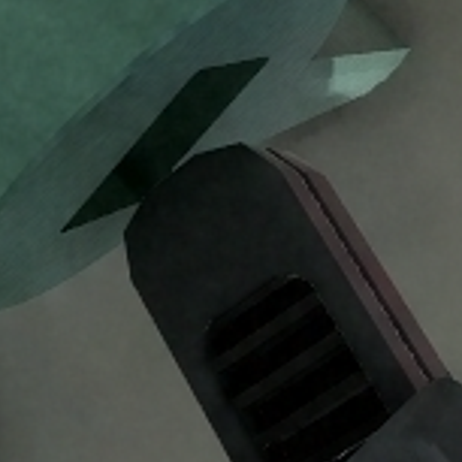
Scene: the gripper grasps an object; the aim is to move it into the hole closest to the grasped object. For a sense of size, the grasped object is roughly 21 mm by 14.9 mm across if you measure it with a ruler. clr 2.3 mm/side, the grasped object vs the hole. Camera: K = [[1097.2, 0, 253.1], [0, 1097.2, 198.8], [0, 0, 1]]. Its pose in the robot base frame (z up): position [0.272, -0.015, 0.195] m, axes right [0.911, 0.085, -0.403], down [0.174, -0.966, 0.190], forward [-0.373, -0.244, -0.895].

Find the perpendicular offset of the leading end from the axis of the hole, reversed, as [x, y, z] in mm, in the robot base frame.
[0.0, 0.0, 0.3]

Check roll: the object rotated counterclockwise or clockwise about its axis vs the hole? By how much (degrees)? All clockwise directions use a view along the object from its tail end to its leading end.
8° clockwise

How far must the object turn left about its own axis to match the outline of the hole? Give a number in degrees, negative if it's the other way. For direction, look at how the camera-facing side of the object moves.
8

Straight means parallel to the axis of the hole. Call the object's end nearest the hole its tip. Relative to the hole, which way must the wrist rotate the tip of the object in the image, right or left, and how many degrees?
Left, 11 degrees

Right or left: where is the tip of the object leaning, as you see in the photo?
right

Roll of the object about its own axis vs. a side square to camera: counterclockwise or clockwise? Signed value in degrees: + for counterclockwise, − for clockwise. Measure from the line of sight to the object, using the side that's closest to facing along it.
22

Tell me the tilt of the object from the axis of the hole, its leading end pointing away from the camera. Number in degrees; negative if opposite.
7

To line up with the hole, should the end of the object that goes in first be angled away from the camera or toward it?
toward

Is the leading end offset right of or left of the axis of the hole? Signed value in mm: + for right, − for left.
0.2

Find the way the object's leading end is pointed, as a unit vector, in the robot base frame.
[-0.70, 0.69, -0.20]

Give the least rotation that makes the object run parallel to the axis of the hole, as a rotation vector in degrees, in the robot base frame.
[7, 9, 7]
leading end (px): [200, 175]
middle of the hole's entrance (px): [168, 142]
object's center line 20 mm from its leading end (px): [290, 328]
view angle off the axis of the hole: 76°
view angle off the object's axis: 72°
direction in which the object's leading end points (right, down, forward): [-0.50, -0.83, 0.27]
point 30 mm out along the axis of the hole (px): [349, 342]
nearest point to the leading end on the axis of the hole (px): [199, 176]
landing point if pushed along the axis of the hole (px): [169, 141]
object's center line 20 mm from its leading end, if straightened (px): [321, 308]
